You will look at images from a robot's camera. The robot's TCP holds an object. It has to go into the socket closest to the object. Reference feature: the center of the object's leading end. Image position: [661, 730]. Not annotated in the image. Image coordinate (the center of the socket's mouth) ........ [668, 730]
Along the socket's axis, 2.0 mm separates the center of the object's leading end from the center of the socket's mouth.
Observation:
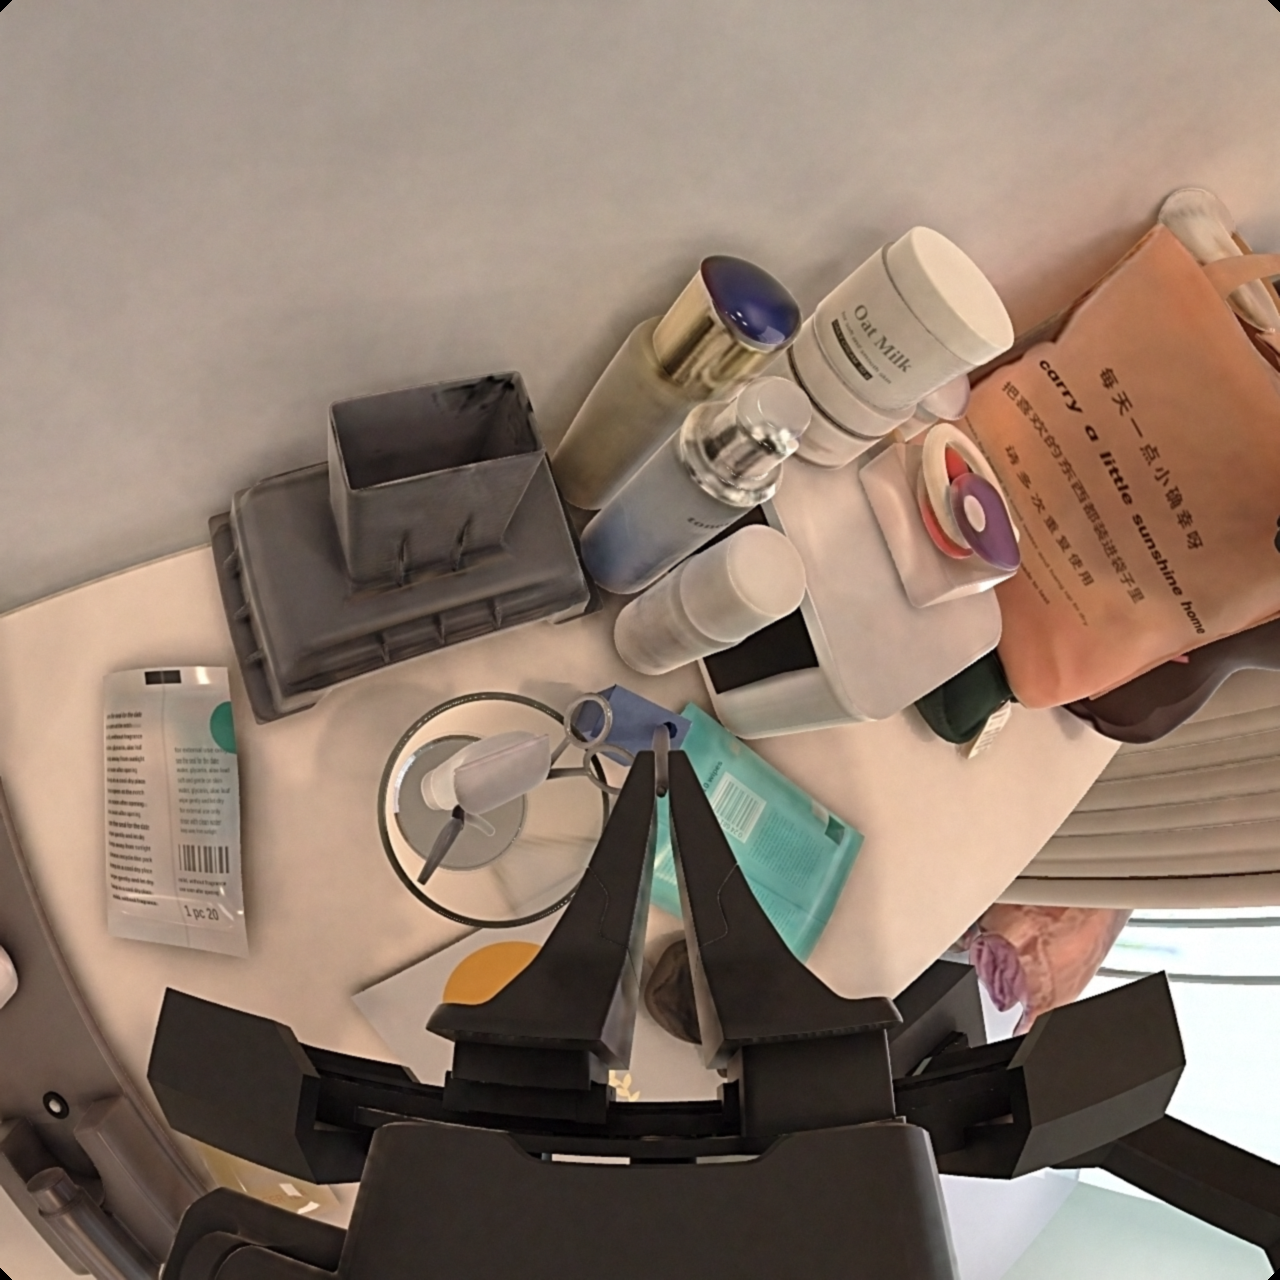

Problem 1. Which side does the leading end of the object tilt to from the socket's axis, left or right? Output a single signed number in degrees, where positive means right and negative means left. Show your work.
Leading end at [661, 730]
50 mm back along its center line: [661, 752]
If it were straight, that would be at [673, 740]
The difference has a component of 11.0 px left
At about 3.24 px/mm, that's 11.0 / 3.24 = 3.4 mm
Its tail end leans asin(3.4 / 50) = 4° that way, so its leading end points right
Answer: 4
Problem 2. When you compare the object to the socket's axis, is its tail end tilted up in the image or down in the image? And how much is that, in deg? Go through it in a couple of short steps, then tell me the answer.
Leading end at [661, 730]
50 mm back along its center line: [661, 752]
If it were straight, that would be at [673, 740]
The difference has a component of 11.8 px down in the image
At about 3.22 px/mm, that's 11.8 / 3.22 = 3.7 mm
Its tail end leans asin(3.7 / 50) = 4° that way, so its leading end points up in the image
Answer: 4° down
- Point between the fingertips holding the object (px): [659, 761]
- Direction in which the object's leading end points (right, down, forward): [0.03, 0.01, 1.00]
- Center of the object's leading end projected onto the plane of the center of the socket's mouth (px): [661, 730]
